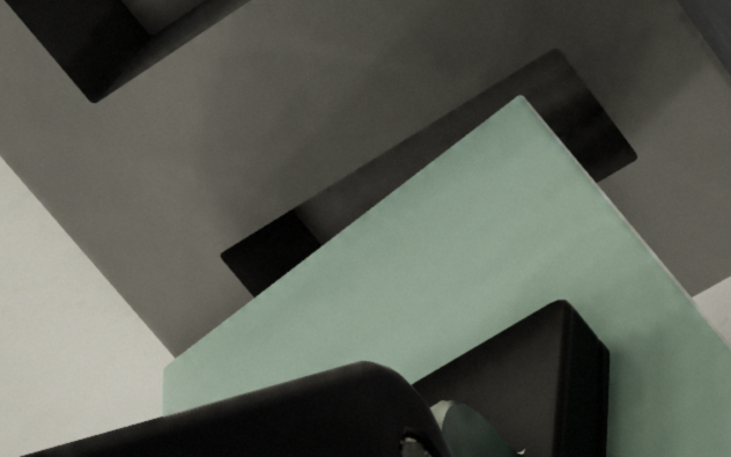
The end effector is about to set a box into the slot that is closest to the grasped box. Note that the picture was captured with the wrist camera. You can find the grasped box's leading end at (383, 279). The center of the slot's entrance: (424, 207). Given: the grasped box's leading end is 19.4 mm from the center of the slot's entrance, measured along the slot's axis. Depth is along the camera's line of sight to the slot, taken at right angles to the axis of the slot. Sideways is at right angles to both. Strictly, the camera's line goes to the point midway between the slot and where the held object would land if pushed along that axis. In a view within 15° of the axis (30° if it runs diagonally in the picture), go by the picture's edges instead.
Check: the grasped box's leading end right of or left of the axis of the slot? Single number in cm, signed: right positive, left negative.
-0.18
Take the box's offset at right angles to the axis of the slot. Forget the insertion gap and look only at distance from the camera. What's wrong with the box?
Too far from the camera.
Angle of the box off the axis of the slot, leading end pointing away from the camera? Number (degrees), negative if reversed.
17.2
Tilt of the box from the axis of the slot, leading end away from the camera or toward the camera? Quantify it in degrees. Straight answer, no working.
Away, 17.2°
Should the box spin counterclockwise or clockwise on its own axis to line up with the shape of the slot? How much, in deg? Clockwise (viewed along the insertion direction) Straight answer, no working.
Counterclockwise, 0.1°
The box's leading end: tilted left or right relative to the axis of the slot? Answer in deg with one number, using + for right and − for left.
-12.8
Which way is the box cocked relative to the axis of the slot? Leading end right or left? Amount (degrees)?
Left, 12.8°
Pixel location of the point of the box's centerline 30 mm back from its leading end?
(408, 354)
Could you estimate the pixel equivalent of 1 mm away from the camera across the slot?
5.6
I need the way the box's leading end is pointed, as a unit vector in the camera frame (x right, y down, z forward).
[-0.22, -0.17, 0.96]
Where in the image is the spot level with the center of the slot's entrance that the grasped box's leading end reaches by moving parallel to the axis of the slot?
(408, 215)
